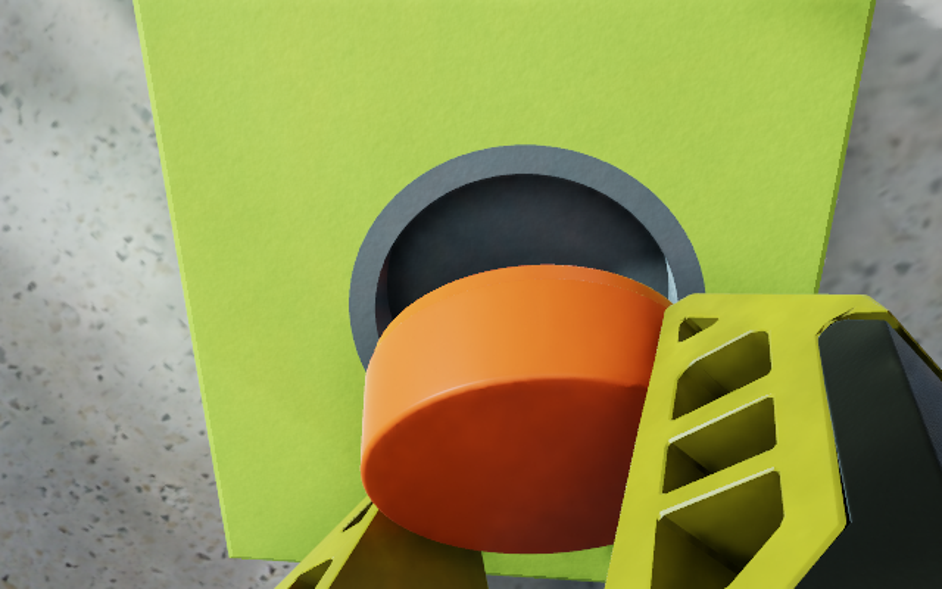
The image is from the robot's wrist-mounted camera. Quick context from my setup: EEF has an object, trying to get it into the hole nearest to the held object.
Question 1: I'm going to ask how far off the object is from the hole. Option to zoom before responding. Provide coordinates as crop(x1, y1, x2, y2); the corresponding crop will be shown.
crop(250, 10, 810, 570)
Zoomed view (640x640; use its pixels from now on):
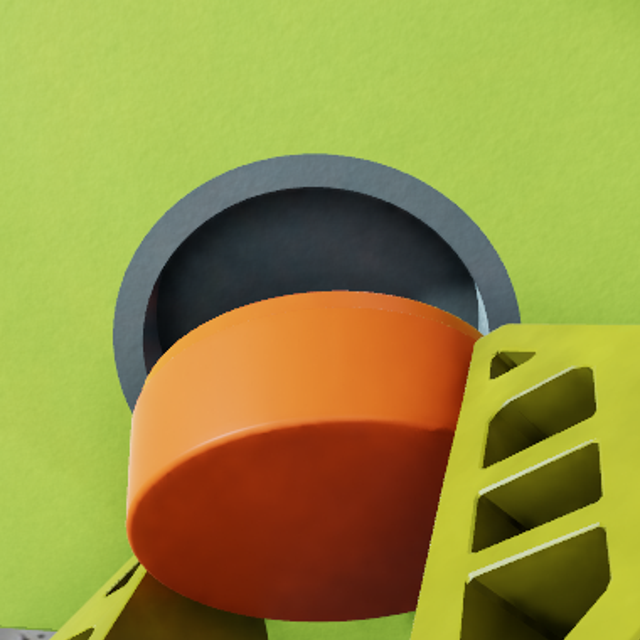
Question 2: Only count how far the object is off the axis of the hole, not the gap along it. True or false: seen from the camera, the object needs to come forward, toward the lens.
True
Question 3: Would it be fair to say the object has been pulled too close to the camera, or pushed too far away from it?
pushed
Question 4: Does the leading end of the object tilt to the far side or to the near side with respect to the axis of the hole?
near side
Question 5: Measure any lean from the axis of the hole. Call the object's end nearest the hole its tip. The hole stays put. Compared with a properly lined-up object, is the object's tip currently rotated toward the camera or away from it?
The tip is rotated 24° toward the camera.
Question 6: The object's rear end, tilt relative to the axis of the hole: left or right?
right
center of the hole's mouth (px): (312, 355)
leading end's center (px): (324, 417)
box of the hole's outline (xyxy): [142, 187, 488, 498]
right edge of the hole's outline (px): (488, 364)
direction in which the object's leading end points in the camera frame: [-0.01, -0.75, 0.66]
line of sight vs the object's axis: 55°
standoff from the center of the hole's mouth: 15.6 mm
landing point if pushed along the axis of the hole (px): (326, 365)
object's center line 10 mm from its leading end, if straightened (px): (323, 457)
